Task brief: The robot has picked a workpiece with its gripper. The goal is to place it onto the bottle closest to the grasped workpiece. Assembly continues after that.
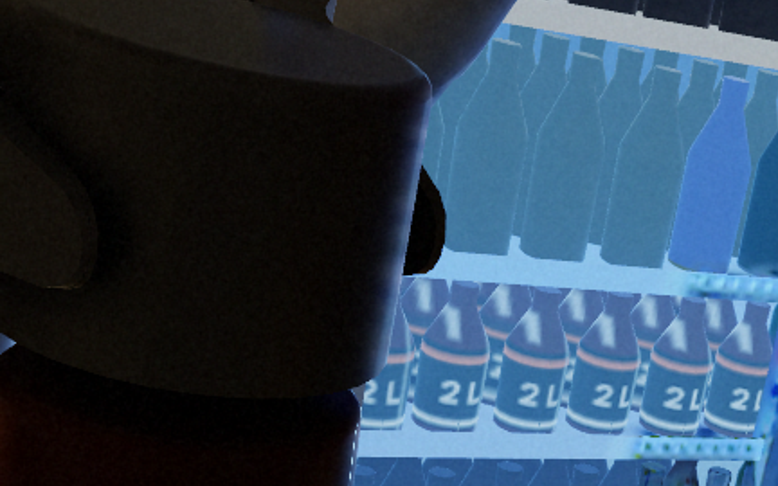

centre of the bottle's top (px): [185, 381]
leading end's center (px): [190, 323]
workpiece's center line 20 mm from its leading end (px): [221, 80]
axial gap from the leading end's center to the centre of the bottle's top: 5 mm
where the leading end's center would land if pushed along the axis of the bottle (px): [185, 377]
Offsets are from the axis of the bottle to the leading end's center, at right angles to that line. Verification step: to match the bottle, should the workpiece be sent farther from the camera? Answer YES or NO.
NO
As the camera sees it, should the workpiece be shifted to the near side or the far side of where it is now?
the near side
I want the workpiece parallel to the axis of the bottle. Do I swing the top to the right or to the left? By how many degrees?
left, 1 degree
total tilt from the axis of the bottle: 2 degrees
